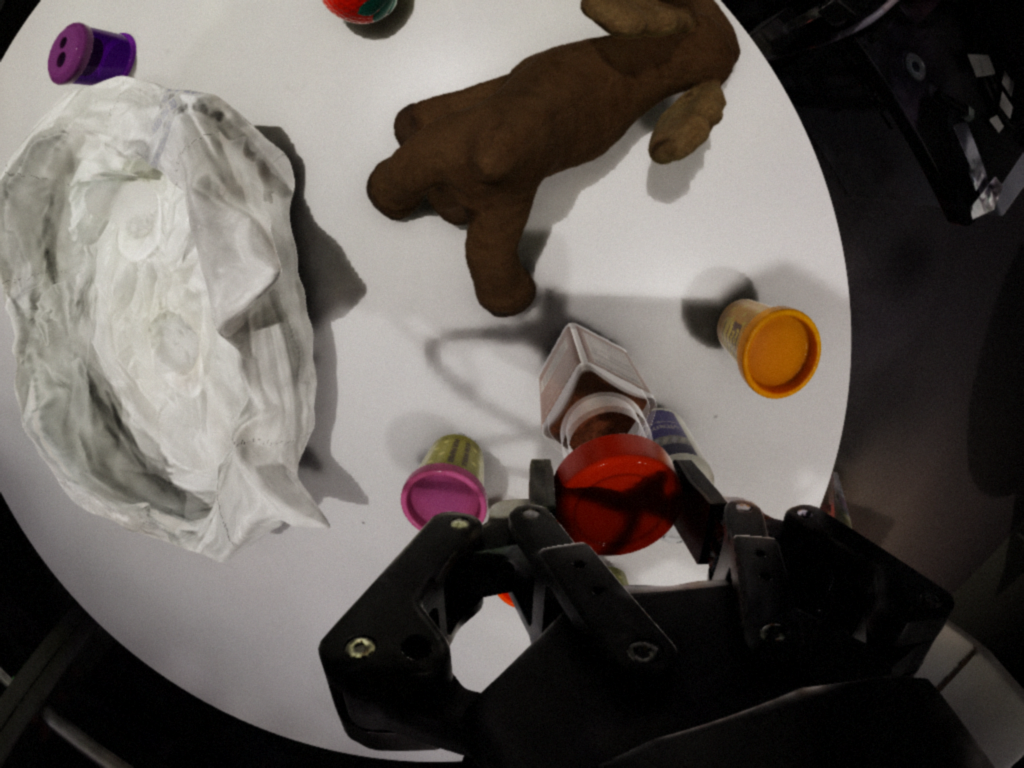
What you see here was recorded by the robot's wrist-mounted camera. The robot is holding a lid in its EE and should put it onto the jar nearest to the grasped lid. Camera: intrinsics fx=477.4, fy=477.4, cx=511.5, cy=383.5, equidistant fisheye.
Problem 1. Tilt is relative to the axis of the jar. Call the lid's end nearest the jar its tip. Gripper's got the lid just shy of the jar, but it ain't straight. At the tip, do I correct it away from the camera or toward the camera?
Away

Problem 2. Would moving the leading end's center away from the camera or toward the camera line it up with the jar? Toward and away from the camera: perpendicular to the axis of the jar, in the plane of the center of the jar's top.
Away

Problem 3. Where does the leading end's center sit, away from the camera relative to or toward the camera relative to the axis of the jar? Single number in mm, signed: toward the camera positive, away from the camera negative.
3.3

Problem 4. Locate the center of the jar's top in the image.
[608, 448]

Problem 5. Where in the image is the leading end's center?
[613, 486]

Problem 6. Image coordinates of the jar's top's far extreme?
[618, 484]

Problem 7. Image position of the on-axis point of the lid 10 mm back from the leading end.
[618, 504]

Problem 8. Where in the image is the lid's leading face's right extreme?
[673, 468]

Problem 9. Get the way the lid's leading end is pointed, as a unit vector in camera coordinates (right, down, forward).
[0.02, -0.44, 0.90]

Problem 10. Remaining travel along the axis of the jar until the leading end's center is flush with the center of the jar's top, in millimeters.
31.9 mm

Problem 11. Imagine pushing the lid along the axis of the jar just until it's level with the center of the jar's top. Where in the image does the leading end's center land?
[602, 443]

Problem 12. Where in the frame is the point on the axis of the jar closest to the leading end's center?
[620, 492]
